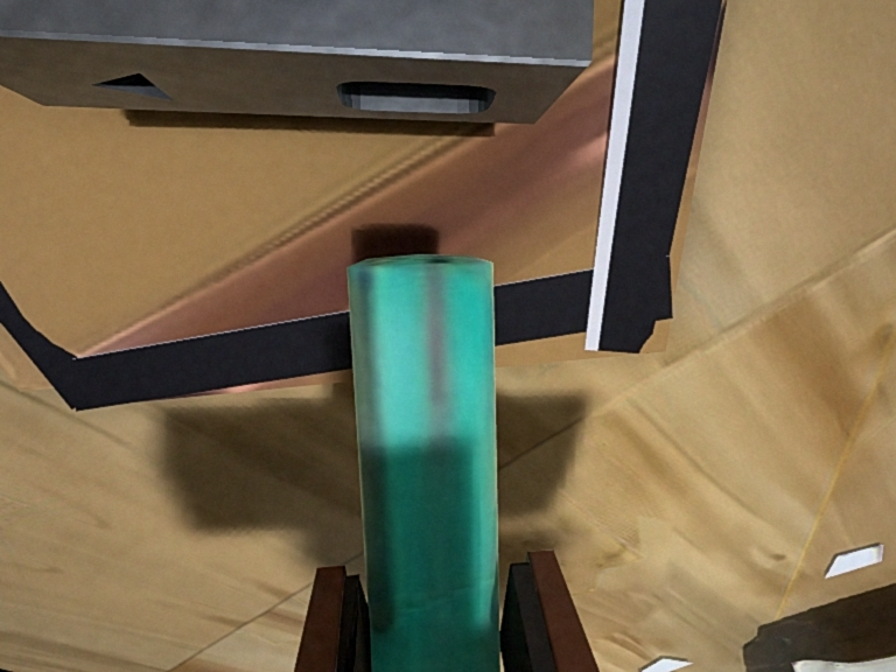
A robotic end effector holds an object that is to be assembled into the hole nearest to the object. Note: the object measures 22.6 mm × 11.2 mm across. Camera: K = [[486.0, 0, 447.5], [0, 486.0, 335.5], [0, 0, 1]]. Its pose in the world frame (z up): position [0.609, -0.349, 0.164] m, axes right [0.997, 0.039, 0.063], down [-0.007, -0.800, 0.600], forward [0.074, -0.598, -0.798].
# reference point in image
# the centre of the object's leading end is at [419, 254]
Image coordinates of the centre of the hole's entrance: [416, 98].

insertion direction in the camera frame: [0.00, -0.99, -0.12]
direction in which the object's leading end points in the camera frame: [-0.03, -0.99, -0.15]
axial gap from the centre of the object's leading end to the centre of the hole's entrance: 23.4 mm
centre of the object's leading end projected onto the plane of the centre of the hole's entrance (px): [418, 98]
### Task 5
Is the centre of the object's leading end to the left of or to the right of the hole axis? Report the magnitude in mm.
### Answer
0.2 mm right
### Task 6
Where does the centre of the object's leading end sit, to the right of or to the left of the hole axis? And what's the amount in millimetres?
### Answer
0.2 mm right
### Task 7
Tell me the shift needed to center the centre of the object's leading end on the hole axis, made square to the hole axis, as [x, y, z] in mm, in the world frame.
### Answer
[-0.2, -0.2, -0.3]
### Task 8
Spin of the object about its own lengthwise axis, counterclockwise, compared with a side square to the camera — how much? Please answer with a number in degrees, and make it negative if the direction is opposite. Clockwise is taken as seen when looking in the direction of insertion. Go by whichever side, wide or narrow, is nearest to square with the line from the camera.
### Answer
-10
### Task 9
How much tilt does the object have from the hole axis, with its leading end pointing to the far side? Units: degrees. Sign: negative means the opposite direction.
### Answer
-1
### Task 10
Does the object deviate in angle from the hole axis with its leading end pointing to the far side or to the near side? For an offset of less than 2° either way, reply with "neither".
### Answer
neither
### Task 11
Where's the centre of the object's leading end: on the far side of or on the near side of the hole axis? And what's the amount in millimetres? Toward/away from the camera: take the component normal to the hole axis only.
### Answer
0.3 mm to the near side
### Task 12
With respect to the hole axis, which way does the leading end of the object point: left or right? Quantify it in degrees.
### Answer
2° left
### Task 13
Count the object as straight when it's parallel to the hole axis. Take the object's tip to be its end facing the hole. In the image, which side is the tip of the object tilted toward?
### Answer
Left
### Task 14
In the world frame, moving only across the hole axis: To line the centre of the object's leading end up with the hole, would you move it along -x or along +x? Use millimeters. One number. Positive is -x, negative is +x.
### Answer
0.2
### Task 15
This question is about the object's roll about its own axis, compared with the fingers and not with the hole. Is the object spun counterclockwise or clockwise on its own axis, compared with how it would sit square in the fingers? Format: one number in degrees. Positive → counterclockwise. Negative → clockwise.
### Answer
-8
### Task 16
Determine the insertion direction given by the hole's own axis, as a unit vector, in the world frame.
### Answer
[0.00, 0.87, -0.50]
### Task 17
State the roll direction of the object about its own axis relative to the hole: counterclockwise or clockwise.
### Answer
clockwise
